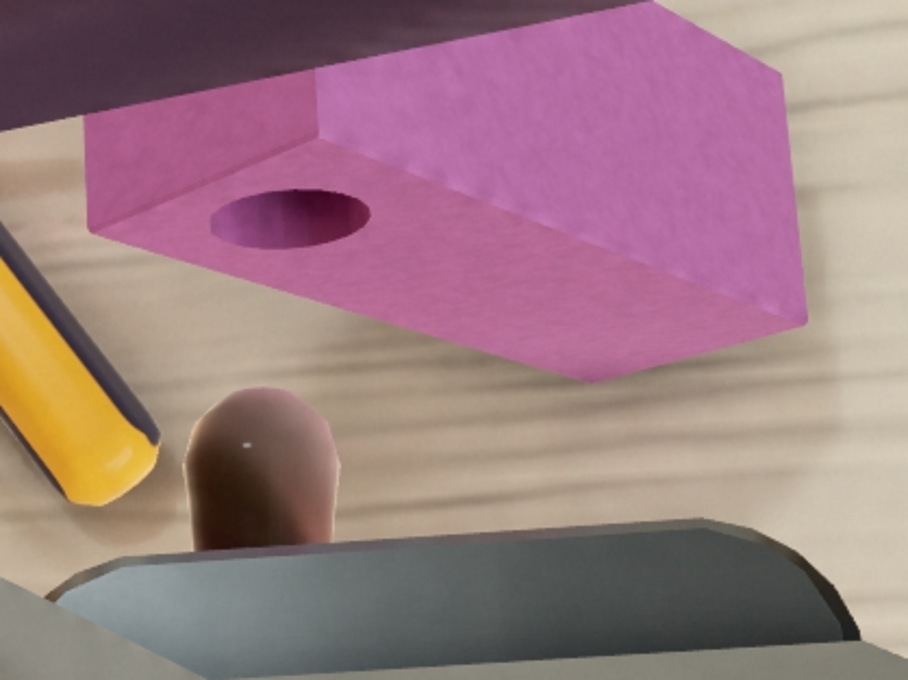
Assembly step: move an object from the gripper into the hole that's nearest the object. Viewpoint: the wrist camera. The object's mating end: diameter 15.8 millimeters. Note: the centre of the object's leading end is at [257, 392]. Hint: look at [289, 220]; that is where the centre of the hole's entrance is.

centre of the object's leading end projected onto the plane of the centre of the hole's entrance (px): [249, 223]
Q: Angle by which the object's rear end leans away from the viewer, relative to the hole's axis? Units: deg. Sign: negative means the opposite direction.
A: -7.0
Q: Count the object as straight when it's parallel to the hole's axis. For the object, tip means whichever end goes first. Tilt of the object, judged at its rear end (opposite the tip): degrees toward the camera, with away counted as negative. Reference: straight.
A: 7.0°
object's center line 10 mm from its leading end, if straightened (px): [262, 487]
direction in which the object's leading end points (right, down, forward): [-0.04, -0.95, 0.30]
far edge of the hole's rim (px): [289, 249]
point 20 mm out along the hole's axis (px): [299, 405]
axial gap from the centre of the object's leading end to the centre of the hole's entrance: 18.3 mm
